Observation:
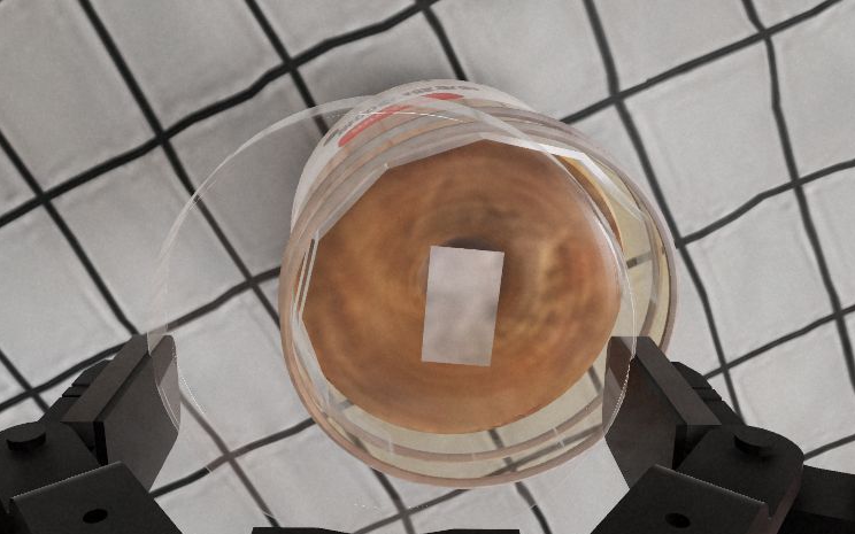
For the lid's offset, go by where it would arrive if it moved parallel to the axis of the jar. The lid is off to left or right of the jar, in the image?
Left
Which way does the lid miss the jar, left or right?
left
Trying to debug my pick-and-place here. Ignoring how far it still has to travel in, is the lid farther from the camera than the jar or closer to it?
Closer
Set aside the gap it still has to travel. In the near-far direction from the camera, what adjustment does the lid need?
Move it farther from the camera.
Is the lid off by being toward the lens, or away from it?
Toward the lens, 12 mm.
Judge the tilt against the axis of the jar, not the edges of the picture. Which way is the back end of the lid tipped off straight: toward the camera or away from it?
The back end is tipped toward the camera.
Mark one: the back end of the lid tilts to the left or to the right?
left
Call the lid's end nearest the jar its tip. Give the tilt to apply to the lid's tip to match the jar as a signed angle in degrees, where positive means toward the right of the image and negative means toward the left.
-6°
